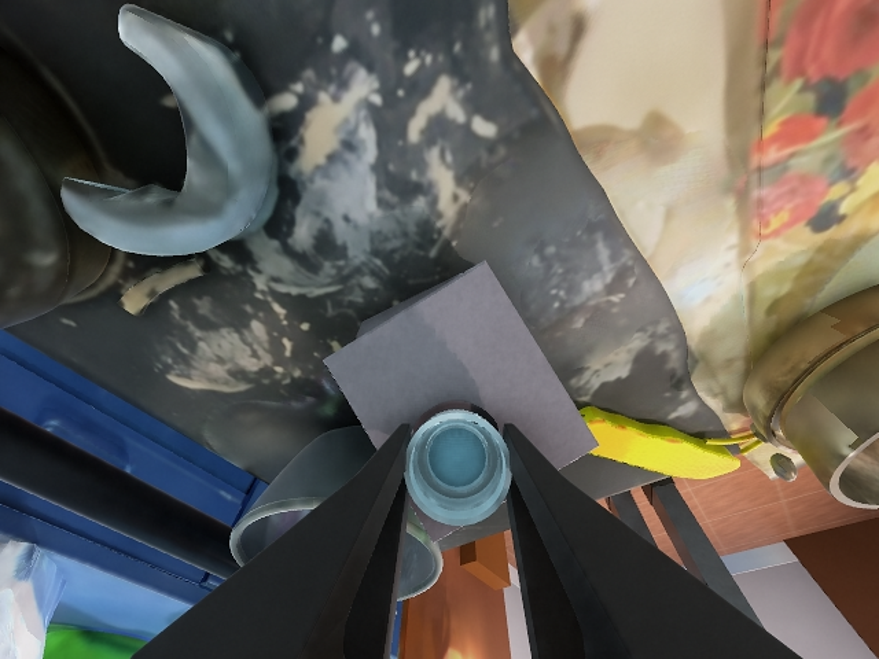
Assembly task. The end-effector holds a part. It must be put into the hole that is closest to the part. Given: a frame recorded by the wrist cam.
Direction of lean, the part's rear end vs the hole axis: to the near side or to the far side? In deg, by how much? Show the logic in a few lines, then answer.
If it were straight, the part would be seen about 21° from end-on
It's seen about 13° from end-on
Its rear end leans 21 - 13 = 8° to the near side, so its leading end points to the far side
Final answer: 8° to the near side

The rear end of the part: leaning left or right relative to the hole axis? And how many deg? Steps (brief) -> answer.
Leading end at x=457, y=454
10 mm back along its center line: x=457, y=462
If it were straight, that would be at x=457, y=466
The difference has a component of 0.2 px left
At about 3.24 px/mm, that's 0.2 / 3.24 = 0.1 mm
Its rear end leans asin(0.1 / 10) = 1° that way, so its leading end points right
Final answer: 1° left

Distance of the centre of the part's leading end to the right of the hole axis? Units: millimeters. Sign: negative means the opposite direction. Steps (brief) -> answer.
Leading end at x=457, y=454, hole at x=456, y=448
Gap along the axis ≈ 5.4 mm
Pushed straight in, it lands at x=456, y=448
Its miss has a component of 0.7 px right
Scale that way ≈ 2.81 px/mm
Offset = 0.7 / 2.81 = 0.2 mm
Final answer: 0.2
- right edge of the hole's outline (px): x=503, y=447
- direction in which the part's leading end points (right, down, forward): [0.05, 0.14, 0.99]
